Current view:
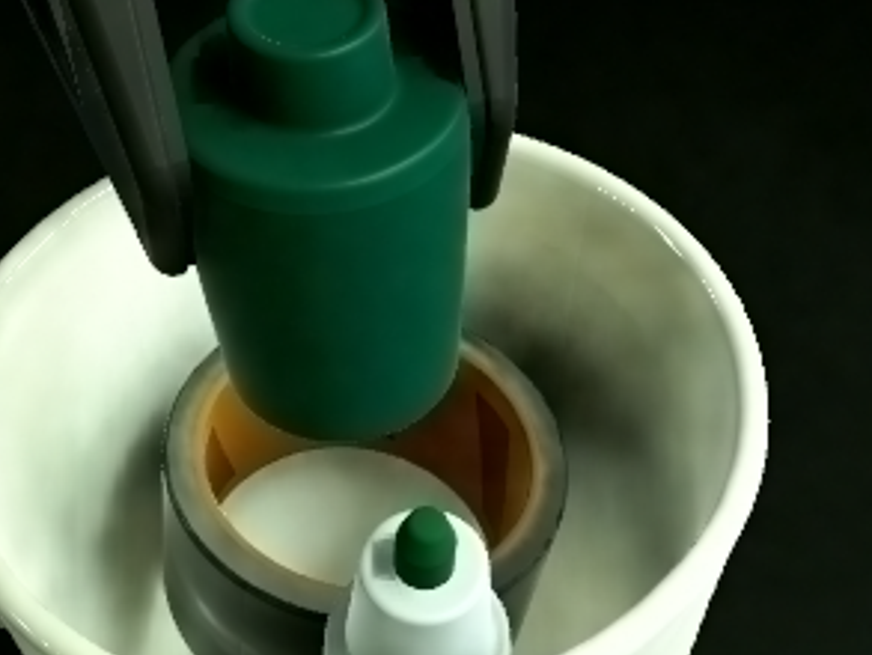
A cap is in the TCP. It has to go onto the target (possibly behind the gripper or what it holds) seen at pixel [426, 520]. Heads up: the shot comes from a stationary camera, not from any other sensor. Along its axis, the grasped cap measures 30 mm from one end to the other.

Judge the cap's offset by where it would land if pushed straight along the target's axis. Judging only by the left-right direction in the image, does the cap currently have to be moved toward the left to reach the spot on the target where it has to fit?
No
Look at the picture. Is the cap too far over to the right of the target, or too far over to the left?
left
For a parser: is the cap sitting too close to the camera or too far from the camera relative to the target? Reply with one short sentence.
It is too far from the camera.
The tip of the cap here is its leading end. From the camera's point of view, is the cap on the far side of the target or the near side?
The far side
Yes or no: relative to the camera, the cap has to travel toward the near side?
Yes
